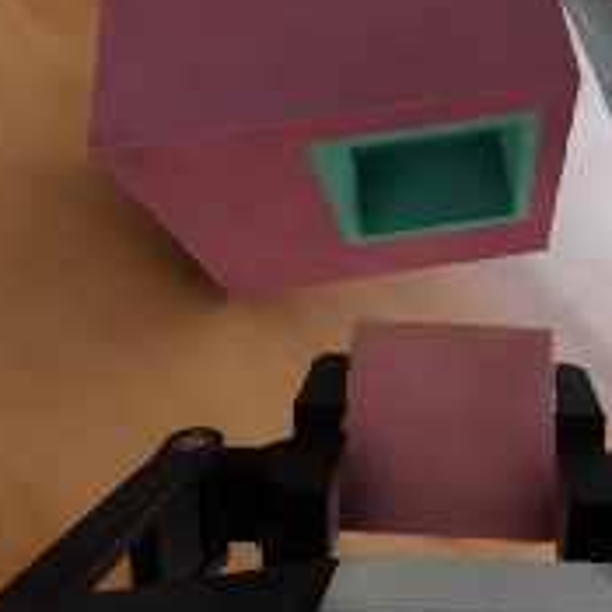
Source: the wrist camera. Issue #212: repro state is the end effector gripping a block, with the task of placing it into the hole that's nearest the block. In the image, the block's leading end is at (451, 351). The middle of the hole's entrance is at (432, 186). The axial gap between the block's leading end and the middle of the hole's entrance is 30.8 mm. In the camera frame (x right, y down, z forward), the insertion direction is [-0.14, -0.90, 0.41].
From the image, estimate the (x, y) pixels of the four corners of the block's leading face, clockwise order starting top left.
(353, 316), (553, 326), (528, 378), (370, 371)
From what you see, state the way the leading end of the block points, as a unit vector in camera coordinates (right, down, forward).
[0.04, -0.91, 0.42]
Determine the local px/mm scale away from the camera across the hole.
2.7
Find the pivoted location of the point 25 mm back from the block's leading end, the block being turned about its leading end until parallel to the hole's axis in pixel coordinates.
(473, 506)
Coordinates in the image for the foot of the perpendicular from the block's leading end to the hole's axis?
(455, 345)
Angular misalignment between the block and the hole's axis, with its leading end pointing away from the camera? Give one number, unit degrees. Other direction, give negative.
1.0
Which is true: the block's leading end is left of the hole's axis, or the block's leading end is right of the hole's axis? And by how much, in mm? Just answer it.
left, 0.8 mm
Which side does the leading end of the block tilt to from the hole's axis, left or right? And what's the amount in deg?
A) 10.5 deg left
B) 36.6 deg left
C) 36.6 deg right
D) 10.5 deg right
D
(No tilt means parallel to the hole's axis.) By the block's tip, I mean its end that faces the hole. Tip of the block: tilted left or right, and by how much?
Right by 10.5°
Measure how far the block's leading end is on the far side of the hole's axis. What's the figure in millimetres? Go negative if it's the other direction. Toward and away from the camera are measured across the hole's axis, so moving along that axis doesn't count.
2.9
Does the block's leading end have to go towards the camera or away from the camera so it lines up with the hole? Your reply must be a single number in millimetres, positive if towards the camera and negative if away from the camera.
2.9
